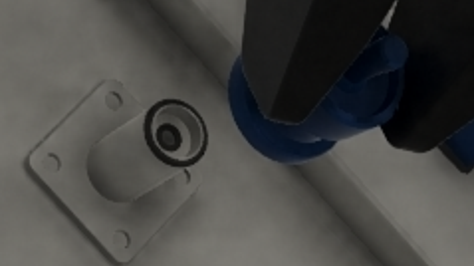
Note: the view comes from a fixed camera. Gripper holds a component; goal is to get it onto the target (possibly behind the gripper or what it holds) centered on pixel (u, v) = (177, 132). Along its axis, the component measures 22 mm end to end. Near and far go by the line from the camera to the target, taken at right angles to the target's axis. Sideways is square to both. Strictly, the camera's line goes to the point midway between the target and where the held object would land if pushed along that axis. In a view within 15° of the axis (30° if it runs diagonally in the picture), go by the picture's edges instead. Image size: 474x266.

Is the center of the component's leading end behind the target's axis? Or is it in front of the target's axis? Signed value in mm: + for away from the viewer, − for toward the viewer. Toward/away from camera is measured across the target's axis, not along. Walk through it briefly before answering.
Leading end at (280, 101), target at (177, 132)
Gap along the axis ≈ 24.9 mm
Pushed straight on, it lands at (174, 166)
Its miss has a component of 21.1 px toward the viewer
Scale that way ≈ 7.17 px/mm
Offset = 21.1 / 7.17 = 2.9 mm
So: -2.9
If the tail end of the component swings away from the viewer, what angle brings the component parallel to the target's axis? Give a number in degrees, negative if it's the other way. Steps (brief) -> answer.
Leading end at (280, 101)
20 mm back along its center line: (385, 55)
If it were straight, that would be at (376, 44)
The difference has a component of 2.0 px away from the viewer
At about 7.54 px/mm, that's 2.0 / 7.54 = 0.3 mm
Its tail end leans asin(0.3 / 20) = 1° that way, so its leading end points toward the viewer
So: -1
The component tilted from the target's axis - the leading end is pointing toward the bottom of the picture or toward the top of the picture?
up
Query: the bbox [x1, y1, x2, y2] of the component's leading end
[225, 38, 334, 165]
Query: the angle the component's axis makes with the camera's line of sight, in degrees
37 deg
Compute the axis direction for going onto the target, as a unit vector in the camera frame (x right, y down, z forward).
[-0.56, 0.28, 0.78]
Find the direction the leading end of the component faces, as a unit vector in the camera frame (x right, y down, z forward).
[-0.60, 0.22, 0.77]
